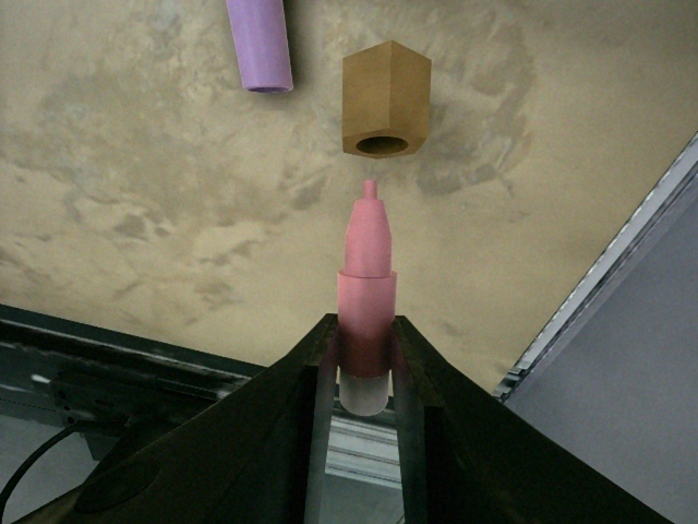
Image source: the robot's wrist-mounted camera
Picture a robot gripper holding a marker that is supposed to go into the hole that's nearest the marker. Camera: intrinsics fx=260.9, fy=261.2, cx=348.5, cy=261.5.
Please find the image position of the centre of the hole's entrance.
(381, 146)
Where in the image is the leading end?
(370, 178)
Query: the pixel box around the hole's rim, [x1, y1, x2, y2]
[355, 136, 408, 154]
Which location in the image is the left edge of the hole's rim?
(355, 146)
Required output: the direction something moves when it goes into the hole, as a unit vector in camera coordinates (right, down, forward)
[0.02, -1.00, -0.10]
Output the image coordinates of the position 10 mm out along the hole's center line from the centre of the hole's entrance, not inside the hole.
(380, 177)
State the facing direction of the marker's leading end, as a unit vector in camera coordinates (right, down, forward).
[0.02, -0.99, -0.15]
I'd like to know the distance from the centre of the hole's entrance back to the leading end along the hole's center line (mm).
10.8 mm
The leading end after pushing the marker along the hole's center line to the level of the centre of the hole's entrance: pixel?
(371, 143)
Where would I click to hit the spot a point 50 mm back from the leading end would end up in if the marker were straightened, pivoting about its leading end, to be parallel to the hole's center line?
(366, 328)
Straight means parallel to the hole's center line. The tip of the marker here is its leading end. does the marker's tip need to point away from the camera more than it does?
yes
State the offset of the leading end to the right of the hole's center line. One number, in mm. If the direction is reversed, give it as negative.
-3.4
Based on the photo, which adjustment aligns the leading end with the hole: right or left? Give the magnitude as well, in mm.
right, 3.4 mm
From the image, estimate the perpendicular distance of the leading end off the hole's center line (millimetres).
4.5 mm
